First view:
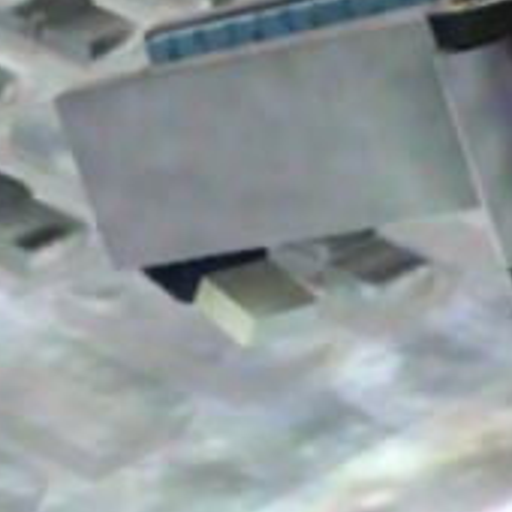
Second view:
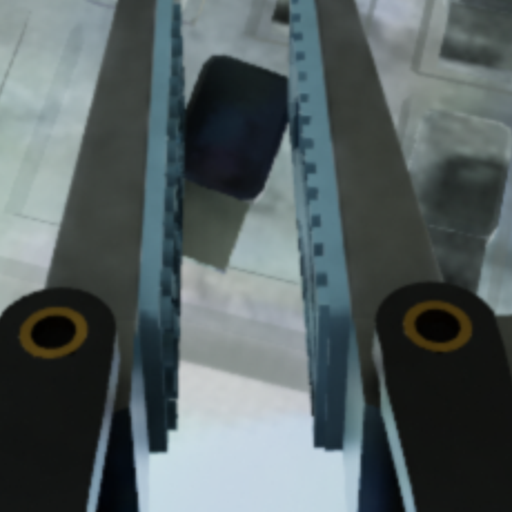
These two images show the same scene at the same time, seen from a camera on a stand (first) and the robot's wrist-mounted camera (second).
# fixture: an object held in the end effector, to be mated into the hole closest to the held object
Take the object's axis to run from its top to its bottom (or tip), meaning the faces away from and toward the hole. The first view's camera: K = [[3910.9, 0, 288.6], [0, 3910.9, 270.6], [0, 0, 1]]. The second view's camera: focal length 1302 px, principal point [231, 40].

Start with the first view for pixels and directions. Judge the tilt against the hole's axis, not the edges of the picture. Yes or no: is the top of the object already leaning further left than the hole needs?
no
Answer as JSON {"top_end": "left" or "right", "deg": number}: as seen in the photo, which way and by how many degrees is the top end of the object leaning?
{"top_end": "right", "deg": 12}
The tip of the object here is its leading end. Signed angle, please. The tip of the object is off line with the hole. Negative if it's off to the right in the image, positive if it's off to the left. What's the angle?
12°
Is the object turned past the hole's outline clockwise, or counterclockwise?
clockwise
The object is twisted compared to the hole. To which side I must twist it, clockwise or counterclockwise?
Counterclockwise
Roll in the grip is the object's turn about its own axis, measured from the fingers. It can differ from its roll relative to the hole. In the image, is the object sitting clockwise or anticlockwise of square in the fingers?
clockwise
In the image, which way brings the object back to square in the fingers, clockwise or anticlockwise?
anticlockwise
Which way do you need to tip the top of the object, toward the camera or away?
away
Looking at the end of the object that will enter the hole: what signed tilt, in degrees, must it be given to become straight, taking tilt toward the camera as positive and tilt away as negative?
4°
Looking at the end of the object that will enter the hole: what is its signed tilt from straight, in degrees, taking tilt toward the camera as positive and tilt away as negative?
-4°
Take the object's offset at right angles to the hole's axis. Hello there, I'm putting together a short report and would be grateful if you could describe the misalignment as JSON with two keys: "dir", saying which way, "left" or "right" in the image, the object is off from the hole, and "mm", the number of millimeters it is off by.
{"dir": "right", "mm": 1}
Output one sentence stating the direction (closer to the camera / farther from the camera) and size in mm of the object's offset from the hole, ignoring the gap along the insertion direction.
The object is 8 mm closer to the camera.
